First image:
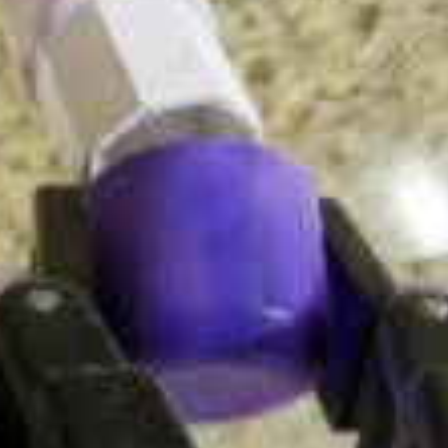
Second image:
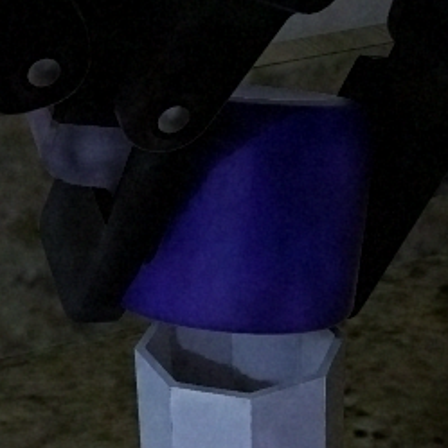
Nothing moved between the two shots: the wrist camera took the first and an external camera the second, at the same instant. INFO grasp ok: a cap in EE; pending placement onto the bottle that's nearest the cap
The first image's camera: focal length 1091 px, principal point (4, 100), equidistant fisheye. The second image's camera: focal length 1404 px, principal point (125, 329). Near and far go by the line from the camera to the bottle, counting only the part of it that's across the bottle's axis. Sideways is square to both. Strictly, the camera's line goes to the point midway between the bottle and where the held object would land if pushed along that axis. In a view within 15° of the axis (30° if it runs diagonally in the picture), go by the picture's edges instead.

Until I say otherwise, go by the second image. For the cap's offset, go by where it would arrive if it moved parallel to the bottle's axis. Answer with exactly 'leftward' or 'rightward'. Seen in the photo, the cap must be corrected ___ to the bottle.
rightward

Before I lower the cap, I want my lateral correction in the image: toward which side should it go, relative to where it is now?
The right.

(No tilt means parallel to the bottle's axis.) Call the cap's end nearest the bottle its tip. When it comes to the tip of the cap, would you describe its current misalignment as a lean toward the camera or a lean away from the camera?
Toward

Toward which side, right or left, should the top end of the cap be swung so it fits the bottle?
left

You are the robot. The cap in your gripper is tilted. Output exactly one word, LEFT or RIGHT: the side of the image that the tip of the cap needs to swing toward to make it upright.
RIGHT
